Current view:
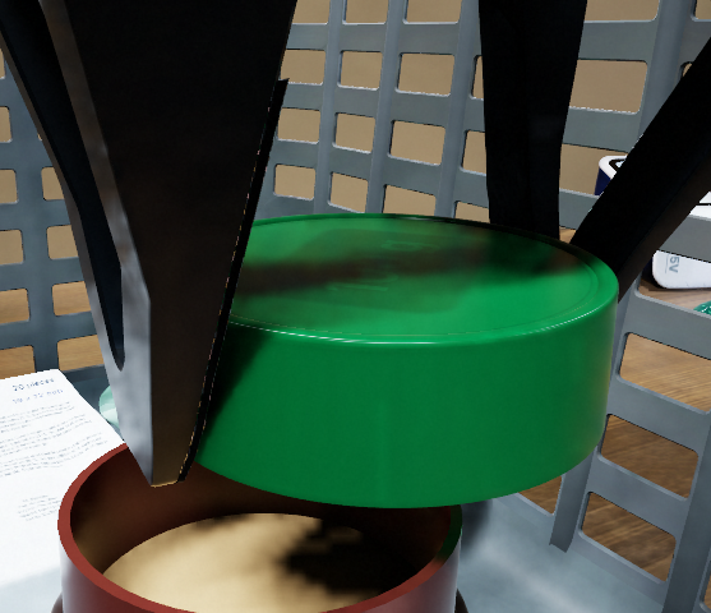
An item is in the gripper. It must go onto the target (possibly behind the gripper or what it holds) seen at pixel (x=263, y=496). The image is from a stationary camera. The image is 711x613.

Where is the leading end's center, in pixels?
[374, 388]
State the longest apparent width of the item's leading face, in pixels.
453
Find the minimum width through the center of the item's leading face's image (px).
191
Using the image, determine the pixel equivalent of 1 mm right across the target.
6.7
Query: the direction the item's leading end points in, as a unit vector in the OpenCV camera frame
[-0.01, 0.95, 0.32]
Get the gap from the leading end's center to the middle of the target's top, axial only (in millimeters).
14.7
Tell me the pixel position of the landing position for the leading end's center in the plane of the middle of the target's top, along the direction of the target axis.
[370, 474]
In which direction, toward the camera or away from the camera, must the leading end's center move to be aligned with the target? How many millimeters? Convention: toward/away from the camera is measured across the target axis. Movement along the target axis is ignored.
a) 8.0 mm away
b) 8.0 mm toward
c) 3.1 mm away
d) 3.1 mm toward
b
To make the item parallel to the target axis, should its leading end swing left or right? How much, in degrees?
1.2° left
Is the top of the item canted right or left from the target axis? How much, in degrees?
1.2° left
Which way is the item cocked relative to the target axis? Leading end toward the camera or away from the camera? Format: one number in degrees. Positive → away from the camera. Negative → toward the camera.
1.5
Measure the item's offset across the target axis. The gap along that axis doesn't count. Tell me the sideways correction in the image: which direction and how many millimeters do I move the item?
Left, 16.4 mm
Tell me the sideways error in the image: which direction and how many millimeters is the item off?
Right, 16.4 mm
